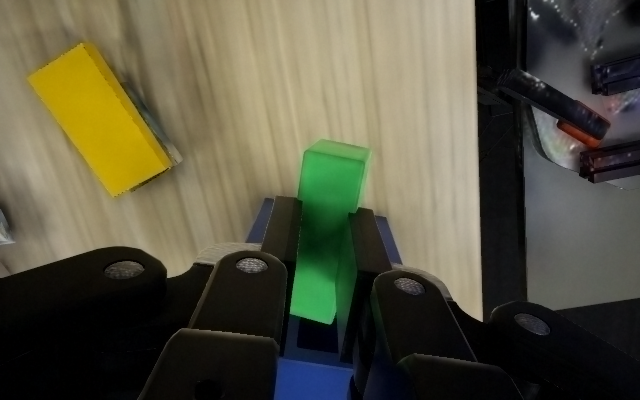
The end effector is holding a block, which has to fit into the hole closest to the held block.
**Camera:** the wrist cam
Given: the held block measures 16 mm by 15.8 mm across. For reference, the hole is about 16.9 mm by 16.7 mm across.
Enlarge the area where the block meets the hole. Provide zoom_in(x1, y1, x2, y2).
zoom_in(150, 40, 510, 400)
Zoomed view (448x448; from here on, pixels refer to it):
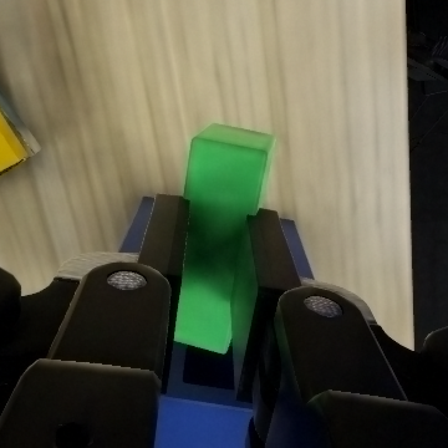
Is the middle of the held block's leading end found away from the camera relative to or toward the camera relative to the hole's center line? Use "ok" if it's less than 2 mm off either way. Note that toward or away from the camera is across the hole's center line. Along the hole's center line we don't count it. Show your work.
Leading end at (200, 329), hole at (218, 364)
Gap along the axis ≈ 8.0 mm
Pushed straight in, it lands at (195, 356)
Its miss has a component of 3.1 px away from the camera
Scale that way ≈ 2.56 px/mm
Offset = 3.1 / 2.56 = 1.2 mm
So: ok
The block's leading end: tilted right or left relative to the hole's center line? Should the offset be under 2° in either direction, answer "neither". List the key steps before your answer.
Leading end at (200, 329)
30 mm back along its center line: (221, 217)
If it were straight, that would be at (221, 217)
The difference has a component of 0.7 px left
At about 4.46 px/mm, that's 0.7 / 4.46 = 0.2 mm
Its tail end leans asin(0.2 / 30) = 0° that way
So: neither
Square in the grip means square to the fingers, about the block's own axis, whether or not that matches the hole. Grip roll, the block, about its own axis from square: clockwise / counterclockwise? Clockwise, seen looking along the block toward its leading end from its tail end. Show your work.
Across its leading end, its midline runs from (170, 321) to (232, 338)
Square in the fingers, that would run from (168, 325) to (232, 334)
So it's rolled about 14° clockwise
So: Clockwise
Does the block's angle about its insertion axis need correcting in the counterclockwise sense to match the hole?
Yes.
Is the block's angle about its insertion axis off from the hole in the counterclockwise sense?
No.
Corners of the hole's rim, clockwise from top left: (187, 339), (250, 348), (254, 393), (182, 382)
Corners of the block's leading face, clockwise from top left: (179, 305), (238, 321), (225, 357), (160, 338)
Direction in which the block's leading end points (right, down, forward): [-0.16, 0.93, 0.33]
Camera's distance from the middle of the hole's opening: 13.0 cm
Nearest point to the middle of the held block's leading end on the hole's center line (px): (224, 337)
